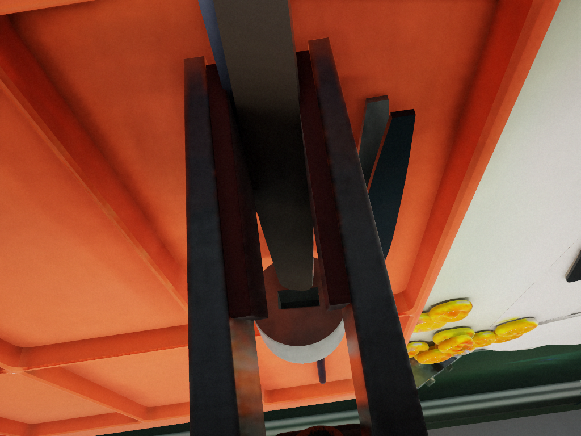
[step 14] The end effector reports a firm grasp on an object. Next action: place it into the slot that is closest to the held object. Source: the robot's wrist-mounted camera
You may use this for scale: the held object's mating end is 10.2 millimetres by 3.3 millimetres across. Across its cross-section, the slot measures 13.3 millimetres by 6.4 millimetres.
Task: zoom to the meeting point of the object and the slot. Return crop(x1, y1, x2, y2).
crop(250, 210, 360, 320)
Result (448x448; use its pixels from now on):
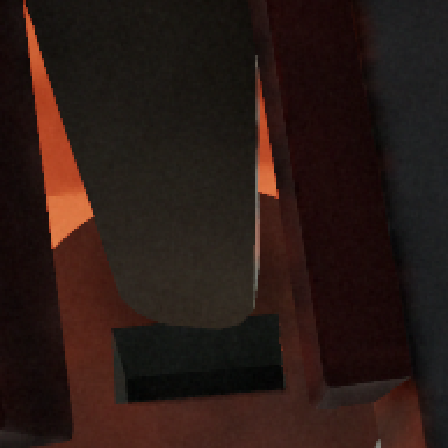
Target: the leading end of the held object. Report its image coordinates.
(193, 306)
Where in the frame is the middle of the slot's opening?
(197, 358)
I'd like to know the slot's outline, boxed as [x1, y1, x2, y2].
[111, 312, 285, 404]
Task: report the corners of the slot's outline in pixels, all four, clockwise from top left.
(111, 327), (277, 312), (285, 389), (115, 404)
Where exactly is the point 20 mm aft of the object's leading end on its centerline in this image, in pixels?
(168, 177)
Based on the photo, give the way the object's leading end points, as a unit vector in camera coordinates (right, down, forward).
[0.09, 0.55, 0.83]
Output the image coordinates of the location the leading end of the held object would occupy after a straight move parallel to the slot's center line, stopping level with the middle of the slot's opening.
(203, 357)
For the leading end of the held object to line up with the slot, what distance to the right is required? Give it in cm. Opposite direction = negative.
0.0
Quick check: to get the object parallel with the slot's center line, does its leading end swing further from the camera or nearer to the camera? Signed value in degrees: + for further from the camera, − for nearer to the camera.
0
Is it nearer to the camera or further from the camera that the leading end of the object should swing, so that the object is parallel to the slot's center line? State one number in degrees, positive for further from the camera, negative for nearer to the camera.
0
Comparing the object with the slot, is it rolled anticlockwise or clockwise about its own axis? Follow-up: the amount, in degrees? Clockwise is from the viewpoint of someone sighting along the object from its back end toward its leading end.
clockwise, 11°
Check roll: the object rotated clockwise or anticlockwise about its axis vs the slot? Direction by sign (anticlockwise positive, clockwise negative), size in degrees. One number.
-11
